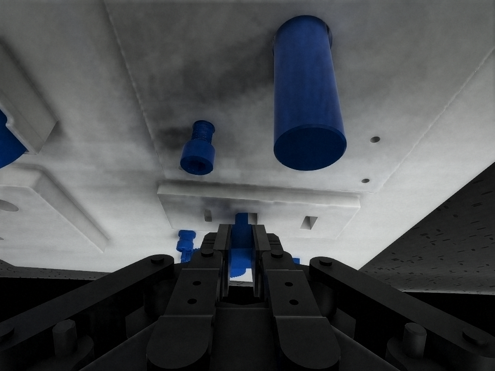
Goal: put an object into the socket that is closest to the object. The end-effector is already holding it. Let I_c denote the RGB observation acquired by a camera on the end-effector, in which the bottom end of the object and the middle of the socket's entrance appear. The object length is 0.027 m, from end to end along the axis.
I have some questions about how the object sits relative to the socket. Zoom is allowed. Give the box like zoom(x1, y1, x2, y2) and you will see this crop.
zoom(190, 190, 290, 290)
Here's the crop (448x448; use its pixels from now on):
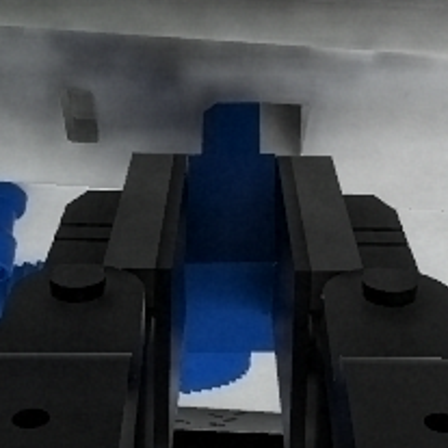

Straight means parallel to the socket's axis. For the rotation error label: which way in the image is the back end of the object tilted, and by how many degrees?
Right, 3°

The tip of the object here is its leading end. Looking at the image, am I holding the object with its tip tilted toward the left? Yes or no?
Yes

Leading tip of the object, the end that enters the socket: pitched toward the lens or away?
Away

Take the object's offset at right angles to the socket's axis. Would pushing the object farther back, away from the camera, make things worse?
No

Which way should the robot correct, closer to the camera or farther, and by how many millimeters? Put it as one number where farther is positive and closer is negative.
+3.1 mm
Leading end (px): (231, 140)
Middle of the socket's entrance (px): (270, 133)
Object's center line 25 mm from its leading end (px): (231, 297)
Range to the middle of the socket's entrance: 18.5 cm
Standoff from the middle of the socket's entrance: 3.0 mm
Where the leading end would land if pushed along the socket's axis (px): (233, 121)
